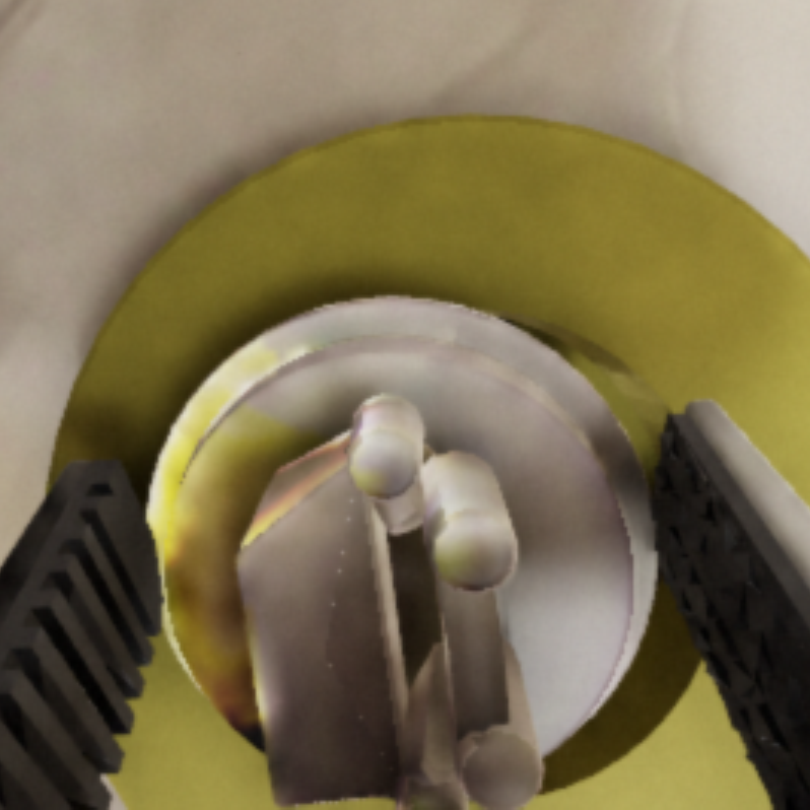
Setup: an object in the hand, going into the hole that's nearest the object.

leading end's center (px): (392, 539)
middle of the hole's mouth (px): (468, 554)
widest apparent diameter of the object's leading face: 491 px
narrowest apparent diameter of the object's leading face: 463 px
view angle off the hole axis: 20 deg
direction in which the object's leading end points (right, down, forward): [0.09, -0.10, 0.99]
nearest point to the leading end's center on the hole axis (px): (473, 567)
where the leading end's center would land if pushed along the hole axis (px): (392, 527)
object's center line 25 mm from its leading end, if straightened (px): (394, 623)

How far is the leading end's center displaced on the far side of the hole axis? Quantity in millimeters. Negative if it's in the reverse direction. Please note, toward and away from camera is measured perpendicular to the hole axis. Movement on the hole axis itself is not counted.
-5.6

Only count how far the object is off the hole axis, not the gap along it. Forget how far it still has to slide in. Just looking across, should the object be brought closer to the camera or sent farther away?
farther away

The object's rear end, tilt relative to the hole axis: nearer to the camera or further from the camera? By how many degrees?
further, 6 deg

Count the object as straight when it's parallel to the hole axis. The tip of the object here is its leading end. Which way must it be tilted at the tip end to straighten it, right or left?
left
